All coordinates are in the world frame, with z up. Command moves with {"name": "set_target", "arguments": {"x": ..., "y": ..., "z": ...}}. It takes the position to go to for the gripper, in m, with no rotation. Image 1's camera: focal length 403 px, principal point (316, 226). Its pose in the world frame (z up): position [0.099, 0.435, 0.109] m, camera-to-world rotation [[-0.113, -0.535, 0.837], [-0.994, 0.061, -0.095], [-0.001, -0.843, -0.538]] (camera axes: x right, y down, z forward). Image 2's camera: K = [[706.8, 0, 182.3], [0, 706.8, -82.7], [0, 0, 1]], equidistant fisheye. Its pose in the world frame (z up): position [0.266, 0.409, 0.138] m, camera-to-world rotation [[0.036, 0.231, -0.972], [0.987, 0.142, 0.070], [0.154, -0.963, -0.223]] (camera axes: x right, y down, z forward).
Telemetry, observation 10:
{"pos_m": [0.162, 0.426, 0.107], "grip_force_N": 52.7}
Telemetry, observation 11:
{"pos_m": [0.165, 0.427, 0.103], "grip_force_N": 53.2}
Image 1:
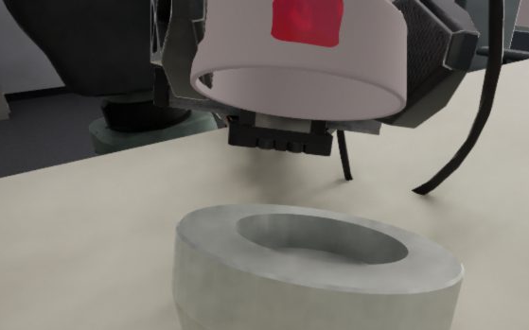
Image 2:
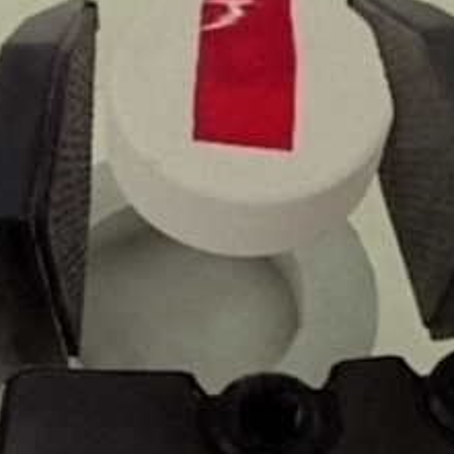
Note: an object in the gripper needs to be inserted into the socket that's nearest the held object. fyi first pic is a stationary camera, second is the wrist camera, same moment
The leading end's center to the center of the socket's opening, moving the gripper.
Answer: {"name": "set_target", "arguments": {"x": 0.166, "y": 0.422, "z": 0.071}}
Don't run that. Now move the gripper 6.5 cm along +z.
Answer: {"name": "set_target", "arguments": {"x": 0.165, "y": 0.427, "z": 0.168}}
